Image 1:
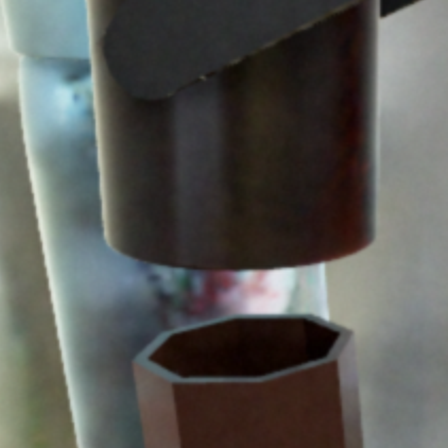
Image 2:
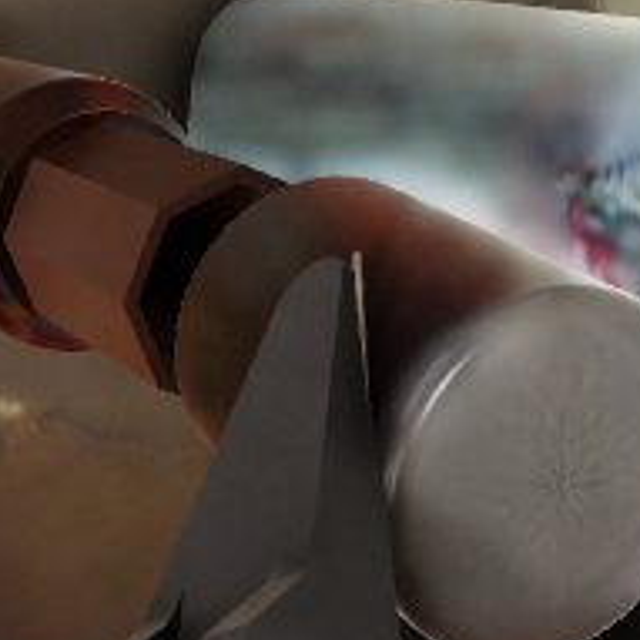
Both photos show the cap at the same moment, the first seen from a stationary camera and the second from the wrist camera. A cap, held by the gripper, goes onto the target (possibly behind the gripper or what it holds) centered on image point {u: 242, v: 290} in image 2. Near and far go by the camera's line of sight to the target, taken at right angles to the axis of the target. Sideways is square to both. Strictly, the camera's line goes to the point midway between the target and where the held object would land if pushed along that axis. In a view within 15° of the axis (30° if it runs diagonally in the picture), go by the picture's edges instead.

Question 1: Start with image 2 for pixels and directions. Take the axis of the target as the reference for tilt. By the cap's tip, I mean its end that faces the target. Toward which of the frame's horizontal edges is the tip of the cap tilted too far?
Toward the top edge
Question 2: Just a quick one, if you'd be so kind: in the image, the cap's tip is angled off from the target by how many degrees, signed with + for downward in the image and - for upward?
-3.6°
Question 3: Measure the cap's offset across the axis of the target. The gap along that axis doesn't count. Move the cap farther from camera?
No
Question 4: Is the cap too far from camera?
Yes
